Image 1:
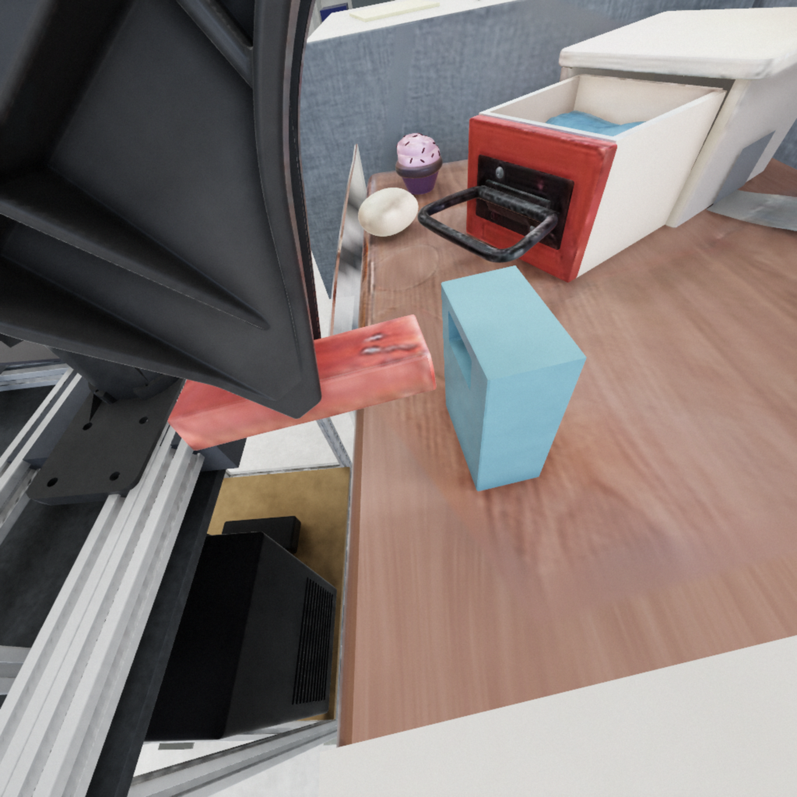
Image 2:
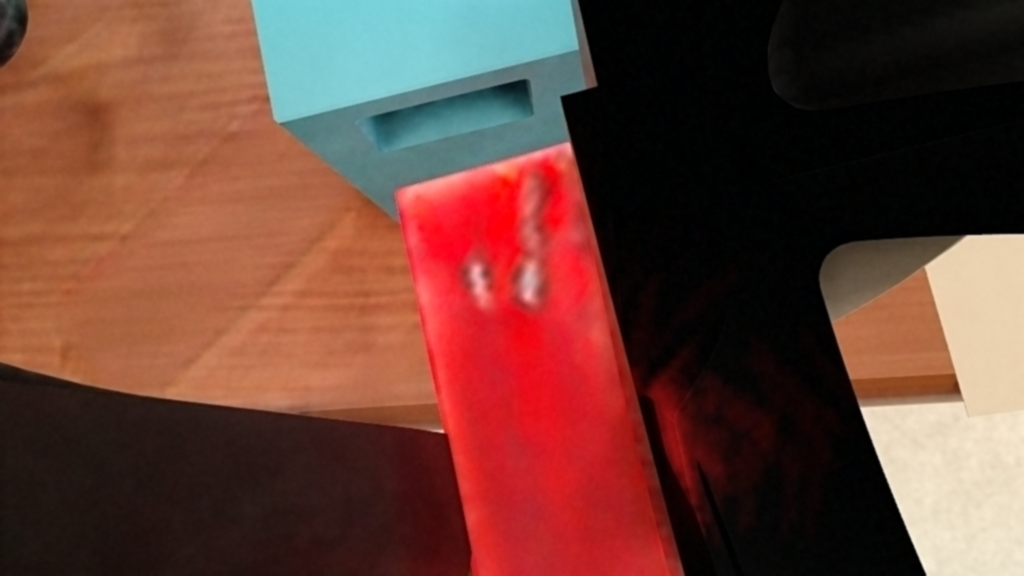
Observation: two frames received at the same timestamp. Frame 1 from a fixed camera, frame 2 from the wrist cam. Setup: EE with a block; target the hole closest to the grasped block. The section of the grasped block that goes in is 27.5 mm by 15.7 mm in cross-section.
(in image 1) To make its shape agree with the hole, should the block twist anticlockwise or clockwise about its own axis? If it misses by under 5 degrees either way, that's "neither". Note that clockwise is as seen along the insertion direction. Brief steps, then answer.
Across its leading end, its midline runs from [422, 331] to [429, 367]
Matched to the hole, that would run from [423, 333] to [428, 364]
So it's rolled about 9° anticlockwise
Answer: Clockwise

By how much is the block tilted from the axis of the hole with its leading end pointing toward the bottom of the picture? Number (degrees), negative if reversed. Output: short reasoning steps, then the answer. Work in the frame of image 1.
Leading end at [426, 349]
50 mm back along its center line: [289, 385]
If it were straight, that would be at [287, 382]
The difference has a component of 3.4 px toward the bottom of the picture
At about 2.86 px/mm, that's 3.4 / 2.86 = 1.2 mm
Its rear end leans asin(1.2 / 50) = 1° that way, so its leading end points toward the top of the picture
Answer: -1

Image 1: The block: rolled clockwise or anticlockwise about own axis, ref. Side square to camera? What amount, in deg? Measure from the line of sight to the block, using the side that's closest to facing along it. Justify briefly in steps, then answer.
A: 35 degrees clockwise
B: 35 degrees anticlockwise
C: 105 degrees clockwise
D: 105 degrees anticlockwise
Across its leading end, its midline runs from [422, 331] to [429, 367]
Square to the camera, that would run from [420, 328] to [431, 371]
So it's rolled about 35° clockwise
Answer: A

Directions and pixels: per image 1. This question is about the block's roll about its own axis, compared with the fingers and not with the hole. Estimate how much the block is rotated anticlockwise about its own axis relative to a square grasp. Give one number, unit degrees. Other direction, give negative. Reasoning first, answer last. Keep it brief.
Across its leading end, its midline runs from [422, 331] to [429, 367]
Square in the fingers, that would run from [422, 331] to [429, 366]
So it's rolled about 2° anticlockwise
Answer: 2

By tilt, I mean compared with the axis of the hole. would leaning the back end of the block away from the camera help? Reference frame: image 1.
no

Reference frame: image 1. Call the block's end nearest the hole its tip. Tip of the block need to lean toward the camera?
No

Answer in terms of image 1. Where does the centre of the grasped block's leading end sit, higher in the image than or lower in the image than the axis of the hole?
Higher

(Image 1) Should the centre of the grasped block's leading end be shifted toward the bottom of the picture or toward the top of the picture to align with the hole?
Down

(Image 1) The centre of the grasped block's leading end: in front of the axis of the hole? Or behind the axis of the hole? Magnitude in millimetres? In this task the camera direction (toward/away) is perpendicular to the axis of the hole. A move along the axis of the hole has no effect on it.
In front, 10.2 mm

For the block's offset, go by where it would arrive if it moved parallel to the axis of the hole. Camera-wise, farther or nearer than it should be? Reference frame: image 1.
Nearer
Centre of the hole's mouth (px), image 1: [459, 349]
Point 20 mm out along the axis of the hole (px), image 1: [408, 361]
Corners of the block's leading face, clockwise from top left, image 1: [415, 312], [431, 353], [437, 390], [421, 347]
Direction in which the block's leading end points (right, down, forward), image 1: [0.97, -0.25, -0.02]
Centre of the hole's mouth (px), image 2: [449, 118]
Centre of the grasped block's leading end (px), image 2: [492, 172]
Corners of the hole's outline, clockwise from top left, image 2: [352, 120], [530, 77], [534, 116], [381, 153]
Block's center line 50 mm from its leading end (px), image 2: [564, 499]
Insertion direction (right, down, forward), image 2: [-0.22, -0.97, 0.11]
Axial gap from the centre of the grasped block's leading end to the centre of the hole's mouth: 13.7 mm
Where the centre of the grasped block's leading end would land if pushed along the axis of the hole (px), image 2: [473, 89]
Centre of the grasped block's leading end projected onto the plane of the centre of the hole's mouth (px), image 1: [463, 341]

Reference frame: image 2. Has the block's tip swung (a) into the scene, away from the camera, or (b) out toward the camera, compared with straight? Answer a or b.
b

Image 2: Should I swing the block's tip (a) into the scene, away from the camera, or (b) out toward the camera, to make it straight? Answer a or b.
a
